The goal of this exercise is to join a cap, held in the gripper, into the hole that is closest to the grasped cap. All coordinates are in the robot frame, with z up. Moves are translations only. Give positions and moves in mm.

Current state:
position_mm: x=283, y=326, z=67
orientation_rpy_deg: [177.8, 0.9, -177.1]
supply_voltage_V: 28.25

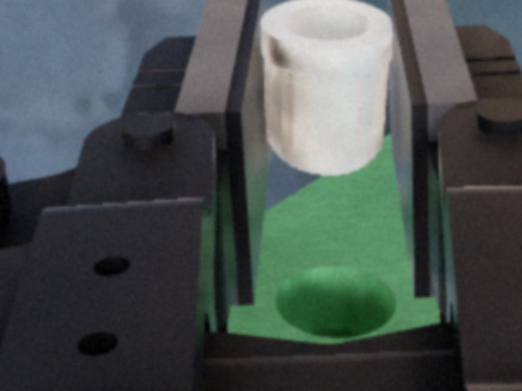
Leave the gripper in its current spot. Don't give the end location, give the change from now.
x=0, y=0, z=0
